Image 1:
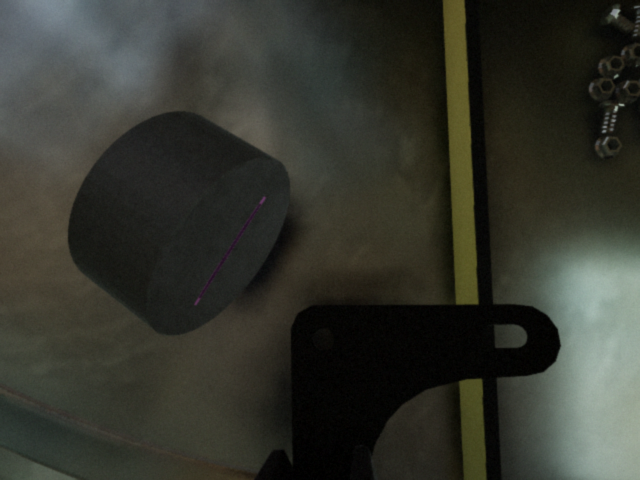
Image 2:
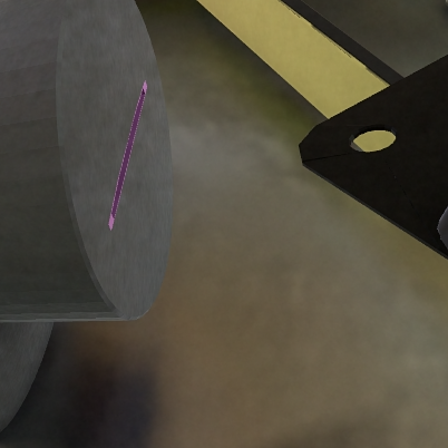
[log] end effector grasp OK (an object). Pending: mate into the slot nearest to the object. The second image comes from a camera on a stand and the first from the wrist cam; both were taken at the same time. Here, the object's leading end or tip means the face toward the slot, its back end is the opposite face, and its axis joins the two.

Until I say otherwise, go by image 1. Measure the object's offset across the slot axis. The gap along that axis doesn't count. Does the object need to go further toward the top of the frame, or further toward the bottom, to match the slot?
Further toward the top
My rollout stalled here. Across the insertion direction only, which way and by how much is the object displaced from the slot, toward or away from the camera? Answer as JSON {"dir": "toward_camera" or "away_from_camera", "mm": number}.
{"dir": "away_from_camera", "mm": 1.5}
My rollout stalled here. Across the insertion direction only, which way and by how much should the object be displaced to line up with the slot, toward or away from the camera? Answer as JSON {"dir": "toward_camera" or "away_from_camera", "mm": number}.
{"dir": "toward_camera", "mm": 1.5}
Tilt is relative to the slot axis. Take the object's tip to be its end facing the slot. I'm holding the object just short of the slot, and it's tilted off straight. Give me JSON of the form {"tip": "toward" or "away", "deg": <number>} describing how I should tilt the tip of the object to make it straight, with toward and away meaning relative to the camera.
{"tip": "toward", "deg": 4}
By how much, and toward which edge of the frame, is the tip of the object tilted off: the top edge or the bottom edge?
11° toward the top edge
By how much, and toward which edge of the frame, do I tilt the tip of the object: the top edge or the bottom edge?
11° toward the bottom edge
